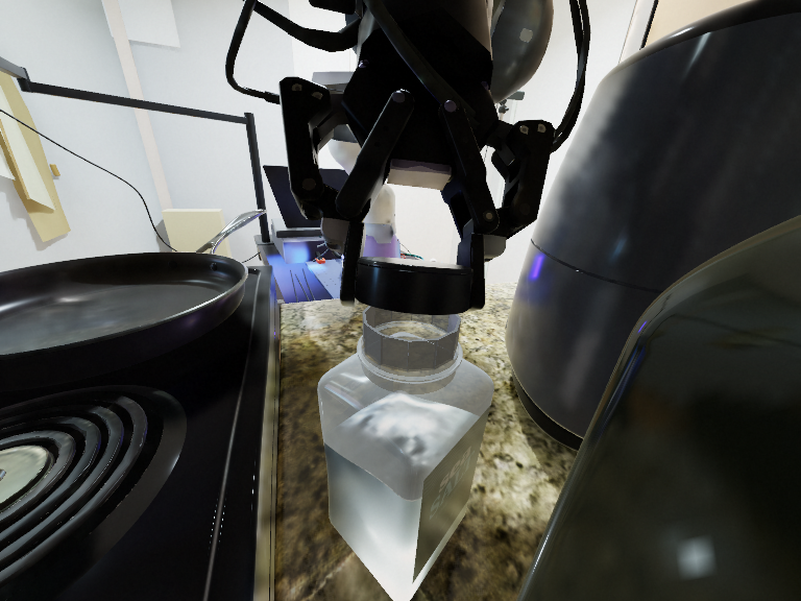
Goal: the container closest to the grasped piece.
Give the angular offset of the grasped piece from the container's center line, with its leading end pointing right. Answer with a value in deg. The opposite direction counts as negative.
-2
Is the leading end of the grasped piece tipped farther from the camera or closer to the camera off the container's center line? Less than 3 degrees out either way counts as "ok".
Closer
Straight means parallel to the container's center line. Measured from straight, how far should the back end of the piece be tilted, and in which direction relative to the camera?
14°, toward the camera
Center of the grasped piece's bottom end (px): (411, 301)
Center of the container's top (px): (411, 315)
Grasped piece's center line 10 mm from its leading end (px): (413, 281)
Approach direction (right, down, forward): [-0.05, 0.91, 0.41]
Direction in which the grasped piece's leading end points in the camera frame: [-0.09, 0.98, 0.18]
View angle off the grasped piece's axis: 79 degrees
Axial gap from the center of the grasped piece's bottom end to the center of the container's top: 8 mm
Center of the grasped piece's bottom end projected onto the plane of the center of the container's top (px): (410, 315)
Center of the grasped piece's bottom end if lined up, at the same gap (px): (412, 301)
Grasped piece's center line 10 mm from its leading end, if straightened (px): (412, 282)
